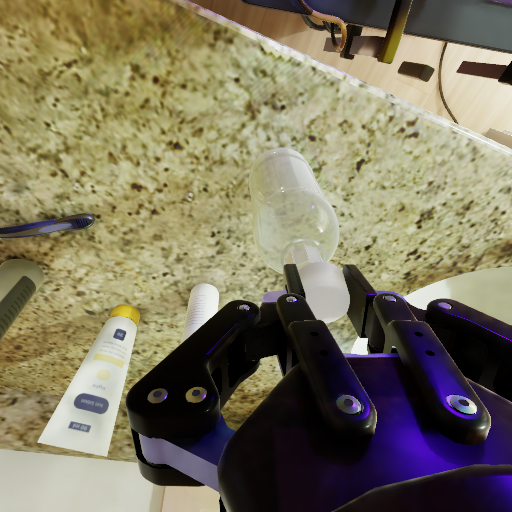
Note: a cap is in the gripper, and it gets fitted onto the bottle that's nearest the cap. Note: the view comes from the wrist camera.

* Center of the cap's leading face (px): (318, 281)
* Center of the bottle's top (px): (308, 275)
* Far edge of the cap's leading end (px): (323, 299)
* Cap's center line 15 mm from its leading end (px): (322, 301)
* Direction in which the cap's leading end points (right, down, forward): [0.02, -0.58, 0.81]
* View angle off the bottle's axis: 40°
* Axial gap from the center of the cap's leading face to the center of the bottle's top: 0.99 cm
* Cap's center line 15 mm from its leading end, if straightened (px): (324, 300)
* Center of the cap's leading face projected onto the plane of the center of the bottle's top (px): (314, 270)

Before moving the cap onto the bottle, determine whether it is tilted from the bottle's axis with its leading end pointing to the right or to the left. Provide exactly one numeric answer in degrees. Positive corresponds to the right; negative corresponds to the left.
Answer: 4

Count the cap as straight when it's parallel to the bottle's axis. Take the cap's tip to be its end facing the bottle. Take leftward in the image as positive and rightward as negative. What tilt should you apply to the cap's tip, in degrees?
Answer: 4°
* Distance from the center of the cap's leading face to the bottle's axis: 0.48 cm
